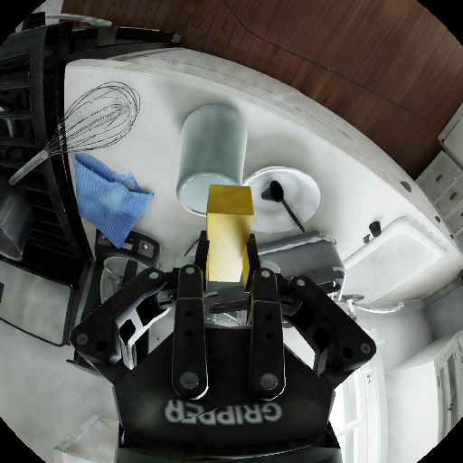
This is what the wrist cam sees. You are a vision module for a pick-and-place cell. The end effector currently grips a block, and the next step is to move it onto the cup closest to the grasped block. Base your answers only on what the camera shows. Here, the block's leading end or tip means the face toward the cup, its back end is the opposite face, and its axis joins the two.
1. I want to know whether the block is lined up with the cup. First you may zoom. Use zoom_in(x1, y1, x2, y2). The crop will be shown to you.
zoom_in(110, 100, 300, 290)
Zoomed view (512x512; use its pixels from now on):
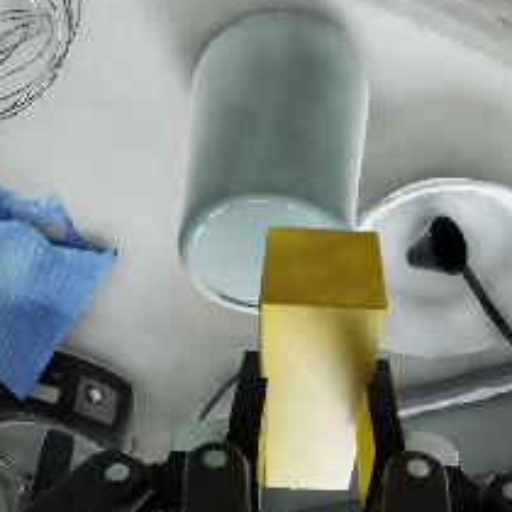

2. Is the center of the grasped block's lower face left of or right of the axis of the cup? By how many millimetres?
16 mm right

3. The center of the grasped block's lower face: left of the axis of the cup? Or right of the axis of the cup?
Right

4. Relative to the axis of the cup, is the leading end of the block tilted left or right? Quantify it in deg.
1° right

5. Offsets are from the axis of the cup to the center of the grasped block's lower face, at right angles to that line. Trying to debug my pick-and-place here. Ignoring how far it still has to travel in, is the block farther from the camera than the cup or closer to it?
Farther

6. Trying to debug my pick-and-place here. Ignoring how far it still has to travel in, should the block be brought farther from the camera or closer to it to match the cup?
Closer

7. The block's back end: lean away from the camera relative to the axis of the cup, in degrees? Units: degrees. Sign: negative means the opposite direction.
-3

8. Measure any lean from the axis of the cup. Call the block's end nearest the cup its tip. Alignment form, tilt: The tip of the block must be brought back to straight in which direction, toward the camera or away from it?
The tip must be brought back 3° toward the camera.
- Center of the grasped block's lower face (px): (313, 341)
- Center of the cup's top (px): (264, 257)
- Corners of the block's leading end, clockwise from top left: (267, 223), (379, 229), (345, 422), (268, 419)
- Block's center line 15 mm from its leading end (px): (313, 382)
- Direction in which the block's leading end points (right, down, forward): [-0.01, -0.75, 0.66]
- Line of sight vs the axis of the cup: 42°
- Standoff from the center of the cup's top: 32 mm
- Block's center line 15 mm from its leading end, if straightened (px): (314, 383)
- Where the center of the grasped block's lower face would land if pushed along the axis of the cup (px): (313, 266)
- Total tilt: 3°
